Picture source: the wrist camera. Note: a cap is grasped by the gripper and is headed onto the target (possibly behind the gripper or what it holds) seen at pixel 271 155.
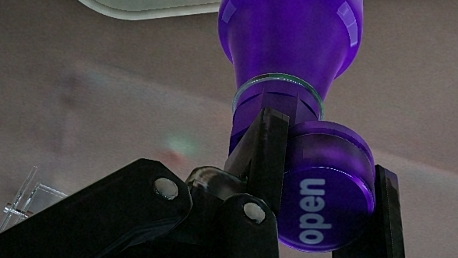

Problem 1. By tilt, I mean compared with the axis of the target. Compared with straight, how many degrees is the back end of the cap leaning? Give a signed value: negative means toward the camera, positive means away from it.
-9°

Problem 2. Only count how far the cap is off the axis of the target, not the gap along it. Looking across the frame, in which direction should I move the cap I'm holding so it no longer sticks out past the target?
To the left.

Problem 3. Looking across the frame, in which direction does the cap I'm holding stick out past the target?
To the right.

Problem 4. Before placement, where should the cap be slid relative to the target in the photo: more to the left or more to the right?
It should be slid more to the left.
